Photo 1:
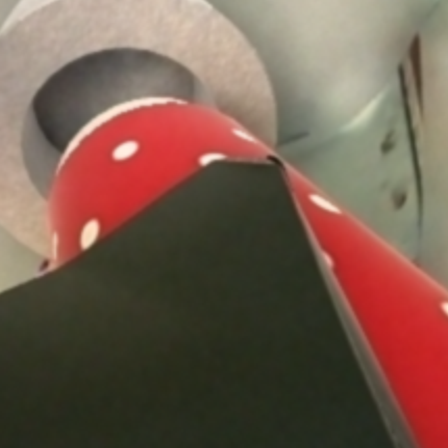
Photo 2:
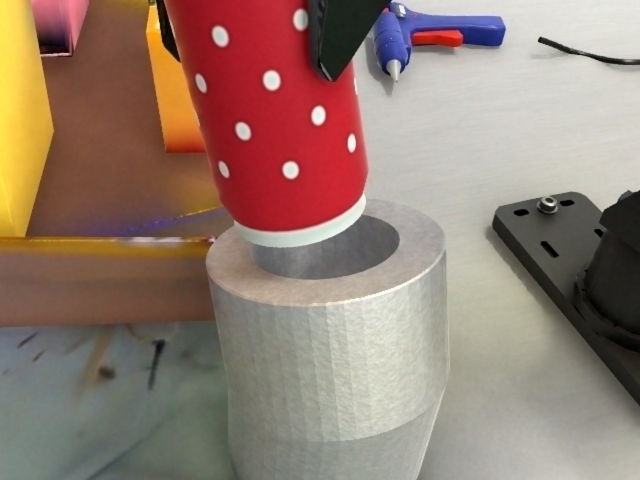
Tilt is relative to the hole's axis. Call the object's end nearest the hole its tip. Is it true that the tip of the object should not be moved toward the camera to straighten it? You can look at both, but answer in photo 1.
No

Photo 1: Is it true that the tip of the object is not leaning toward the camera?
Yes

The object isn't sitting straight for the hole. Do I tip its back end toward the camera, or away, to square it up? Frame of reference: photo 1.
Away

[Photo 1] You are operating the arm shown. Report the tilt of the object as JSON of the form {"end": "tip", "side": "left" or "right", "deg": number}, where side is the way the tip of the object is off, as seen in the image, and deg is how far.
{"end": "tip", "side": "left", "deg": 7}

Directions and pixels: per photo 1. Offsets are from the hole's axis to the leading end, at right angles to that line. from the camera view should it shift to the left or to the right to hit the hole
to the left

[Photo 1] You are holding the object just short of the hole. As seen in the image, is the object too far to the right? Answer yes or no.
Yes

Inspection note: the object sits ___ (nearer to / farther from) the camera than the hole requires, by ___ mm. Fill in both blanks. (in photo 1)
Farther from, 7.3 mm
